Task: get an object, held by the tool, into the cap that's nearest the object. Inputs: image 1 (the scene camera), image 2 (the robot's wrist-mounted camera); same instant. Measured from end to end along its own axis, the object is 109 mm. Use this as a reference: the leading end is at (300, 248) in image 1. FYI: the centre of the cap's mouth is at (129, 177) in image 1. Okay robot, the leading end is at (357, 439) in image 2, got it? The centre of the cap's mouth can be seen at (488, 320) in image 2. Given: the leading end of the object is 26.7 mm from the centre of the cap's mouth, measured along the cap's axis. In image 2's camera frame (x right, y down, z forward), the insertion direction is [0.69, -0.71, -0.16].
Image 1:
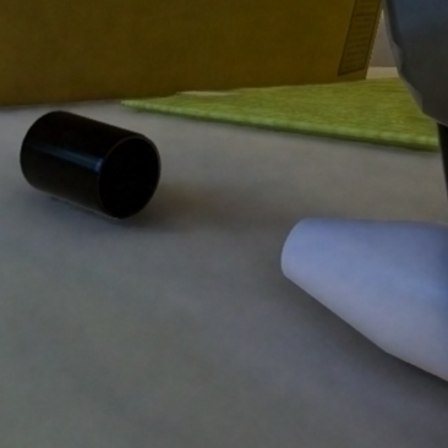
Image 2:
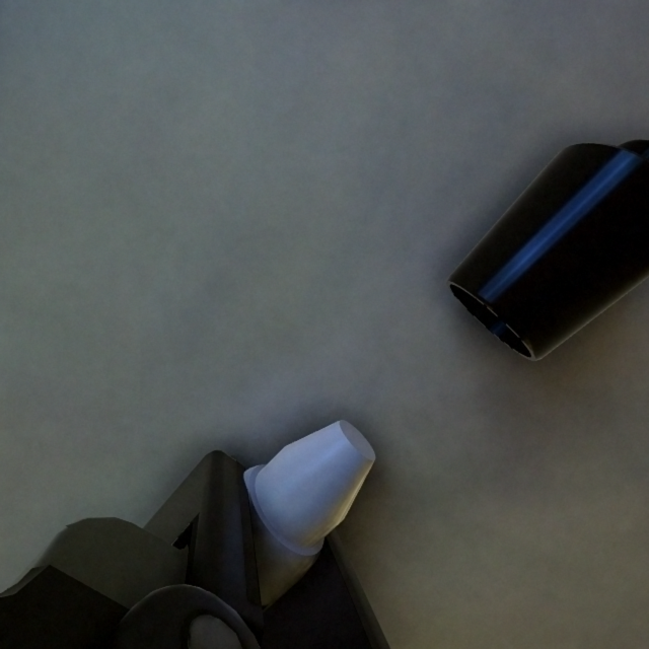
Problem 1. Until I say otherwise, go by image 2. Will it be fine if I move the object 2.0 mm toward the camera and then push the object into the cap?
Yes. It's already straight, so go ahead.
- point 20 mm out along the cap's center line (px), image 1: (243, 216)
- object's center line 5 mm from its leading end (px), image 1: (352, 266)
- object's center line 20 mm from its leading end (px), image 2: (272, 520)
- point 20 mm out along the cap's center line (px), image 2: (387, 414)
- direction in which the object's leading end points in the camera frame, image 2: [0.69, -0.71, -0.14]
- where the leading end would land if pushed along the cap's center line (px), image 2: (484, 319)
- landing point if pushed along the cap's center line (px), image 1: (131, 186)
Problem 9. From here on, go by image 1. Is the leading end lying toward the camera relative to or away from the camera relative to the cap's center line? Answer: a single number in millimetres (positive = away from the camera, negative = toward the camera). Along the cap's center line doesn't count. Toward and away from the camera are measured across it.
1.4
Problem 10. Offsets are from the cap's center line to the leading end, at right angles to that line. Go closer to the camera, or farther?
Closer.
